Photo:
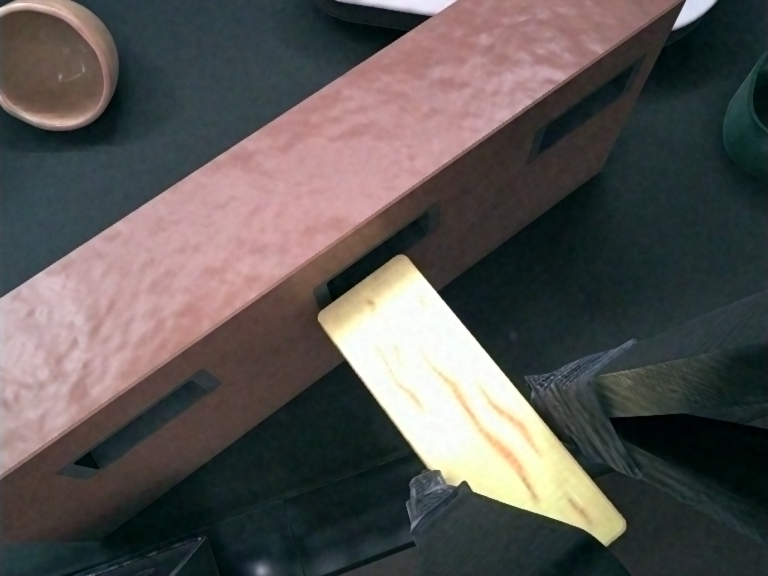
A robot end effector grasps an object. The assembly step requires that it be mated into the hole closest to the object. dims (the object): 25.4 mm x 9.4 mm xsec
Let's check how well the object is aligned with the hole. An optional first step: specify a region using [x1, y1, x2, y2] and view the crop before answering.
[280, 90, 740, 550]
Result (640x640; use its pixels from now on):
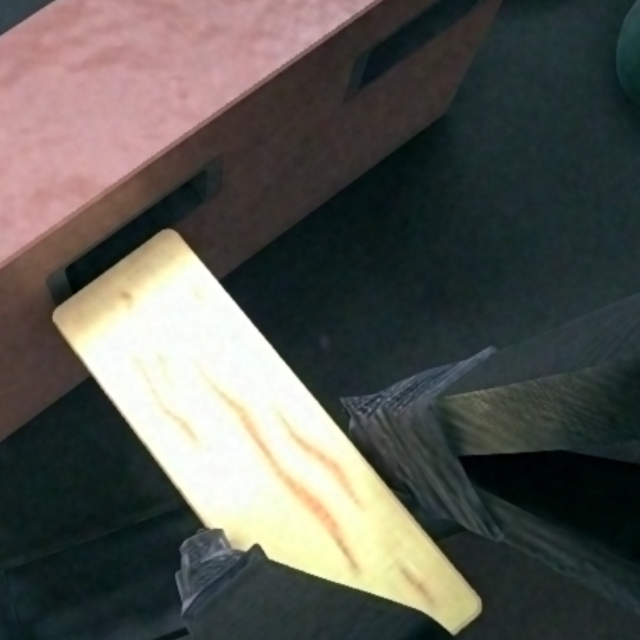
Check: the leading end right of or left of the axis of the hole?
left
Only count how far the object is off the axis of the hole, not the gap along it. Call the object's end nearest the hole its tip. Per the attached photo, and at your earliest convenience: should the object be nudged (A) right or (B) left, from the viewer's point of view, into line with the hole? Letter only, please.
A
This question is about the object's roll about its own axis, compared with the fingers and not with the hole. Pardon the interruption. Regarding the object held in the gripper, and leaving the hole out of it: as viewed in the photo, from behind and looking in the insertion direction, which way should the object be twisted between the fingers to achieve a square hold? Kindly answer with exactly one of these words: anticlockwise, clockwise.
clockwise
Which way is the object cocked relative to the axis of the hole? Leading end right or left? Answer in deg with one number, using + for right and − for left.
0
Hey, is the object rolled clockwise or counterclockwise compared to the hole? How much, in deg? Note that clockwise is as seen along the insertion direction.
3° counterclockwise
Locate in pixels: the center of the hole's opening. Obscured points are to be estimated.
(138, 232)
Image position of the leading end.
(112, 276)
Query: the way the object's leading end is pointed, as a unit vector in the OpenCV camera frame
[-0.60, -0.74, 0.30]
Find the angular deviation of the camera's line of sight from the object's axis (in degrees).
72
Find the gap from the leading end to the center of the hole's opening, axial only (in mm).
3
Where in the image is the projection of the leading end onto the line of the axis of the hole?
(149, 245)
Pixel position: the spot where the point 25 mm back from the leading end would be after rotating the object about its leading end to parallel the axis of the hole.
(203, 390)
